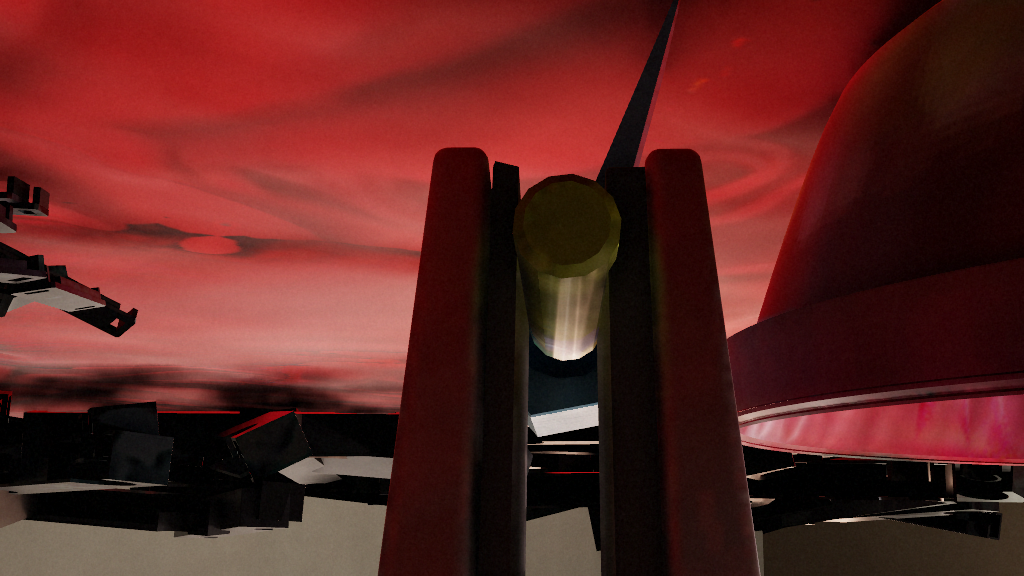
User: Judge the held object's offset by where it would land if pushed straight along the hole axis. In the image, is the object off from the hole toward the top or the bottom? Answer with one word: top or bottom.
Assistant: bottom
